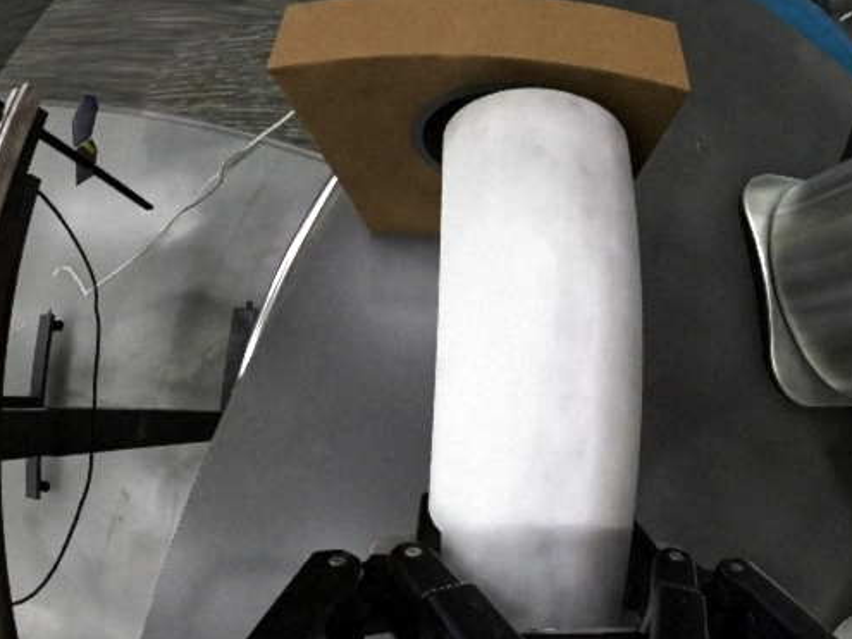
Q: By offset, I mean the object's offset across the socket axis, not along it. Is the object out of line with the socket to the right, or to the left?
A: right
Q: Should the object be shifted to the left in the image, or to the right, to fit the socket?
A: It should be shifted to the left.
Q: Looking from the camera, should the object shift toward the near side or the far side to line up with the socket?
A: Far side
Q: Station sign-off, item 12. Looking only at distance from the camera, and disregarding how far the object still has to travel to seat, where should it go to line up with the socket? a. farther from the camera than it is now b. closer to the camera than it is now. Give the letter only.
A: a
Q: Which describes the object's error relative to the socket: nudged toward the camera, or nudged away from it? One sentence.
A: It's nudged toward the camera.
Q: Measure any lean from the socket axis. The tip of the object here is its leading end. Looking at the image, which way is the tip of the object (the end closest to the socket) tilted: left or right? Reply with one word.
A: left
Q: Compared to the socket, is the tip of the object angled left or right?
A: Left.
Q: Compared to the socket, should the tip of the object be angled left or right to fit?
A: Right.
